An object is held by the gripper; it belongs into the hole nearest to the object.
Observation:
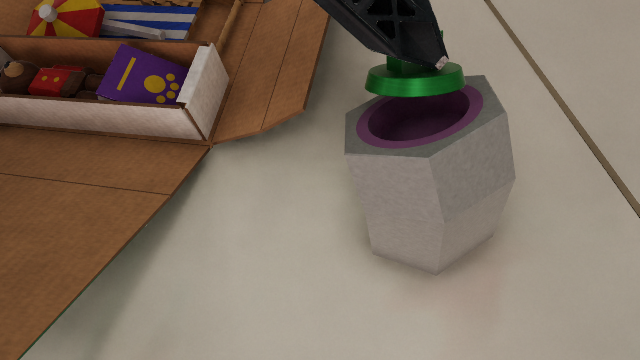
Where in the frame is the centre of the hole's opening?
(417, 112)
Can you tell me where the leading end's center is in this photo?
(414, 85)
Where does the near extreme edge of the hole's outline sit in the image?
(423, 137)
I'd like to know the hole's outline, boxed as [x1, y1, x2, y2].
[367, 87, 469, 141]
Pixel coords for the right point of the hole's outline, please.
(468, 98)
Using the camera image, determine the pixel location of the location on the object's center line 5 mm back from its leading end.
(414, 74)
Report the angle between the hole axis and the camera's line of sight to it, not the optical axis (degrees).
62 deg
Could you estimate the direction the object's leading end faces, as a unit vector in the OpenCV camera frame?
[0.07, 0.92, 0.40]
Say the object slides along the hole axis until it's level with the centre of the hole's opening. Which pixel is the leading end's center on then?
(419, 105)
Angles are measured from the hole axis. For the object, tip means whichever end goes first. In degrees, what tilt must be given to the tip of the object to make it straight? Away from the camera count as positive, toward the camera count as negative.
+11°
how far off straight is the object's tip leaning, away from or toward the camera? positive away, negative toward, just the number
-11°
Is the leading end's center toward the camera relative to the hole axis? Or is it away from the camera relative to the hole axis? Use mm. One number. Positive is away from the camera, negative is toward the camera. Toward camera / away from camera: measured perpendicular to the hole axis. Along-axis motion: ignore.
5.5
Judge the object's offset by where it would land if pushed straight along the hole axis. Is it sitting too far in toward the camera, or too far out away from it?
Too far out away from it
